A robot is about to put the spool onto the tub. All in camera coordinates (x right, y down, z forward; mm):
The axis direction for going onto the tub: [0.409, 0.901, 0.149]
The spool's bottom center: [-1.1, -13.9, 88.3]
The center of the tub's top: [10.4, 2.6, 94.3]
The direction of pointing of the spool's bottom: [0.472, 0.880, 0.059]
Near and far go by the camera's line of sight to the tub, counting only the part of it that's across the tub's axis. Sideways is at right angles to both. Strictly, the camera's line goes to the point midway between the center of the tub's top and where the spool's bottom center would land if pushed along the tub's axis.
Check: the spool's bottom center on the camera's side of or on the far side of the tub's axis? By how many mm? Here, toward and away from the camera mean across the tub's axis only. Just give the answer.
camera's side, 3.3 mm
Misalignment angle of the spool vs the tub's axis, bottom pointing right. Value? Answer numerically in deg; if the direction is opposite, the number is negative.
4
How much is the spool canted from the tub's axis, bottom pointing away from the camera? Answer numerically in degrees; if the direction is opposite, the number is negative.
-5
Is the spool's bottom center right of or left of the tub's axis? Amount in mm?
left, 3.4 mm
